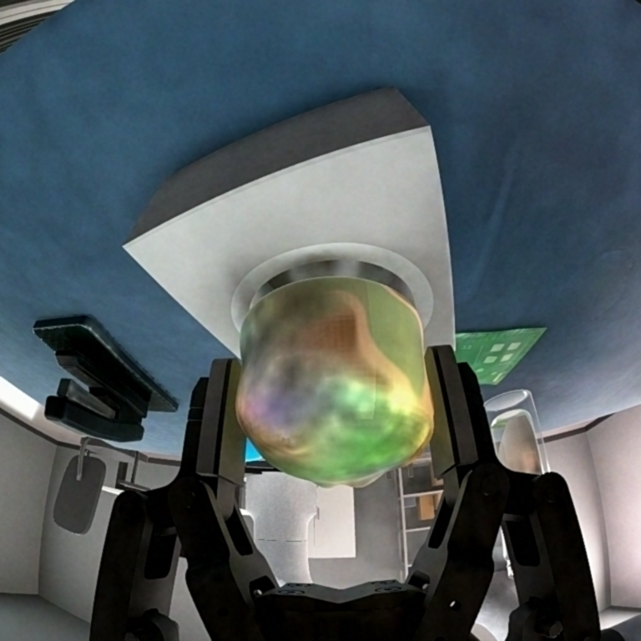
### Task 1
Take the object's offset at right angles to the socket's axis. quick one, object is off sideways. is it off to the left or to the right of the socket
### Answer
to the left
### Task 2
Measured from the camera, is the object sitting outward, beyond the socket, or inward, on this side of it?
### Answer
Inward
